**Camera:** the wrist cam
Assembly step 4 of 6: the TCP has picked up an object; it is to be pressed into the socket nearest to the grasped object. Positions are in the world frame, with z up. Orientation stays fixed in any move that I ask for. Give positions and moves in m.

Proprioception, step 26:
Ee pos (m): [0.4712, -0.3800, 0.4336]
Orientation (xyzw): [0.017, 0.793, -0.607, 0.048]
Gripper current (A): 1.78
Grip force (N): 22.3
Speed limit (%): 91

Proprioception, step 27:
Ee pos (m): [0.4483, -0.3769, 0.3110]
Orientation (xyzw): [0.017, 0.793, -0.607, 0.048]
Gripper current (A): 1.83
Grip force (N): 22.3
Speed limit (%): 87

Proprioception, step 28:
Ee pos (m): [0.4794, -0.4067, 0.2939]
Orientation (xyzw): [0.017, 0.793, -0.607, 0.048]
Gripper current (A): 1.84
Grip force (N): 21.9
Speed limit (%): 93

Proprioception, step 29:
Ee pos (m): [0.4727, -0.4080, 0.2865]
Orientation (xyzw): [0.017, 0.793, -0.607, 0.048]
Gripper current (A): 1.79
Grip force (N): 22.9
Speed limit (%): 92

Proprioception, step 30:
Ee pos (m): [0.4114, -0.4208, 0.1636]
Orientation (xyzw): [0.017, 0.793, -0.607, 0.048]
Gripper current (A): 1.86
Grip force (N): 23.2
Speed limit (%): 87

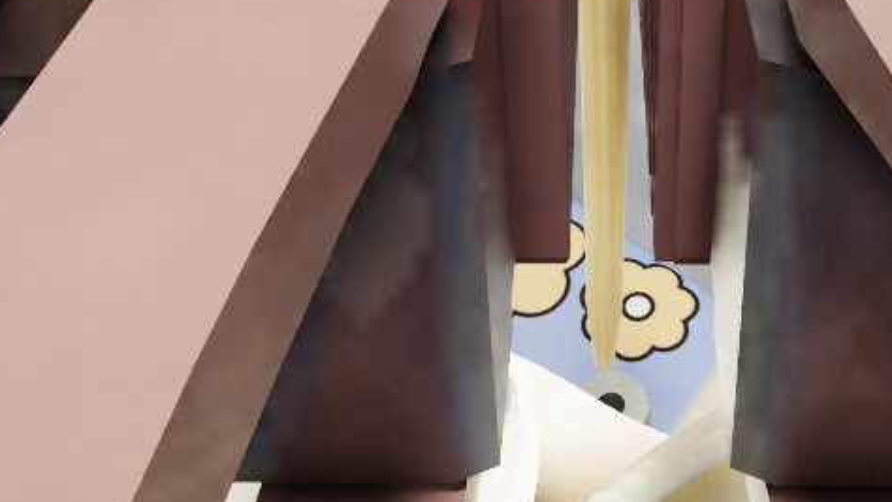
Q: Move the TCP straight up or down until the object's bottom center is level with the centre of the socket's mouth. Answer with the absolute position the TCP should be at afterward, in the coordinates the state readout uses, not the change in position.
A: [0.4114, -0.4208, 0.1489]
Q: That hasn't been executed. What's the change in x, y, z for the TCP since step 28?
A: [-0.0680, -0.0141, -0.1303]
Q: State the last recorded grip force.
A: 23.2 N
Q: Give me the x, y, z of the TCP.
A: [0.4114, -0.4208, 0.1636]
